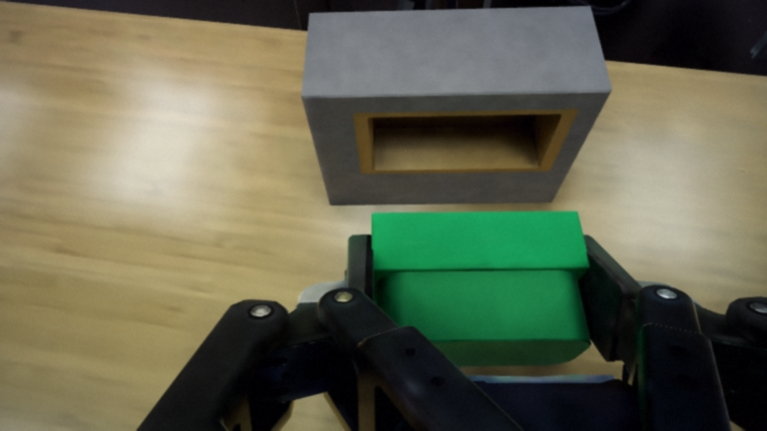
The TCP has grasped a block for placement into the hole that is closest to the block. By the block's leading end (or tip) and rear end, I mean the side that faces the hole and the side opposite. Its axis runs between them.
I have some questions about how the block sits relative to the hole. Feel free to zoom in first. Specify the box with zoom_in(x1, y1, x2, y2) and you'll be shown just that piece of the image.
zoom_in(290, 41, 680, 431)
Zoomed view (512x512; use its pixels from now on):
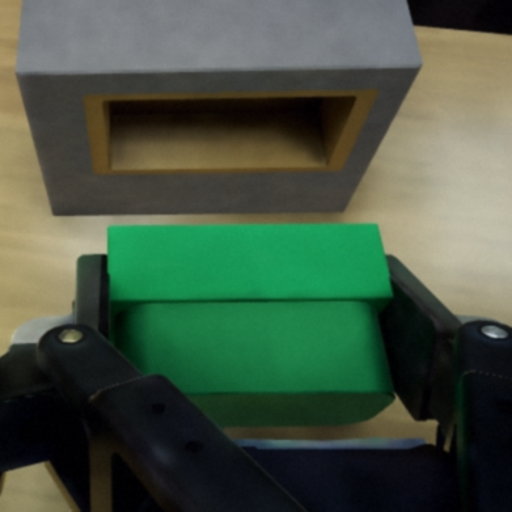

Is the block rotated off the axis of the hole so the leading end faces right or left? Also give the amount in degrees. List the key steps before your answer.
Leading end at [233, 255]
30 mm back along its center line: [246, 371]
If it were straight, that would be at [242, 373]
The difference has a component of 3.8 px right
At about 4.43 px/mm, that's 3.8 / 4.43 = 0.9 mm
Its rear end leans asin(0.9 / 30) = 2° that way, so its leading end points left
Answer: left, 2°

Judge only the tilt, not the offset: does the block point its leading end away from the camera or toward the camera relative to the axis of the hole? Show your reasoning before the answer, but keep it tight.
If it were straight, the block would be seen about 65° from end-on
It's seen about 63° from end-on
Its rear end leans 65 - 63 = 2° toward the camera, so its leading end points away from the camera
Answer: away

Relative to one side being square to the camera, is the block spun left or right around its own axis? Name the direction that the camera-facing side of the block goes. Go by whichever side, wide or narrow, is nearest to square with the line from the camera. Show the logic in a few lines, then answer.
Across its leading end, its midline runs from [107, 256] to [358, 254]
Square to the camera, that would run from [110, 268] to [363, 242]
So it's rolled about 12° right
Answer: right

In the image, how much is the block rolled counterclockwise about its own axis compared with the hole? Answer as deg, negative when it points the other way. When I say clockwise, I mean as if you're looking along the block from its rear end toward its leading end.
-3
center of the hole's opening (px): [222, 136]
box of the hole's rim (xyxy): [102, 95, 357, 170]
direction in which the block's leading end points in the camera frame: [-0.02, -0.86, 0.50]
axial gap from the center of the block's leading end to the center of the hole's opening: 36.4 mm
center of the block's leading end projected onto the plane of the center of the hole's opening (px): [223, 136]
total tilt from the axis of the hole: 3°
